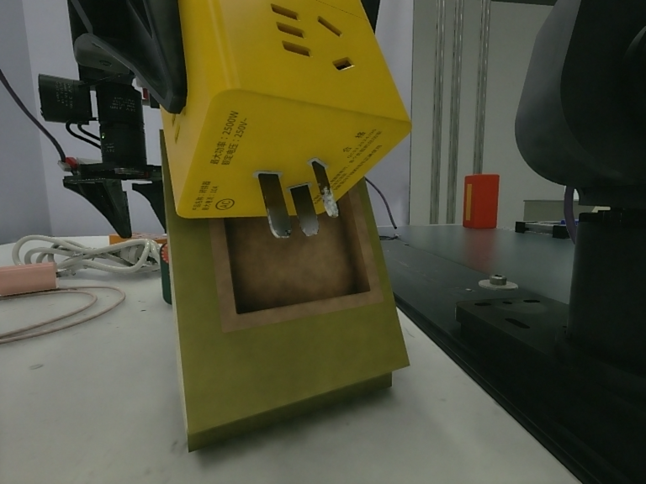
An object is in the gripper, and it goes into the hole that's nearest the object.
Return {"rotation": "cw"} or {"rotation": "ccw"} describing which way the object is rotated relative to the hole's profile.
{"rotation": "ccw"}
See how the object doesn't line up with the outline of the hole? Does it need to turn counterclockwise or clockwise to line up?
clockwise
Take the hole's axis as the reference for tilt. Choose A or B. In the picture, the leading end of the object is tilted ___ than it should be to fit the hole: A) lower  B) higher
A
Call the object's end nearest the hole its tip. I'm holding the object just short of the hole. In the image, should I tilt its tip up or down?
Up
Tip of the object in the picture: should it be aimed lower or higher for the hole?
higher
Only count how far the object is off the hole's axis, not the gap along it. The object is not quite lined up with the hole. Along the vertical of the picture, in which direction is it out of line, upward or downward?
Upward
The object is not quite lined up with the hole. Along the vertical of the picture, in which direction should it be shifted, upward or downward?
Downward
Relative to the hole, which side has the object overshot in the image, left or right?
Left
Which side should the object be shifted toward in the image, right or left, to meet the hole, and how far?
Right, 28 mm
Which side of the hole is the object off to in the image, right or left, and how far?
Left, 28 mm
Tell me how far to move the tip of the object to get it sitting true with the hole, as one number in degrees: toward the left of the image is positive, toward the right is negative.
-6°
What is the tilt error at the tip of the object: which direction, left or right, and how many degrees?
Left, 6°
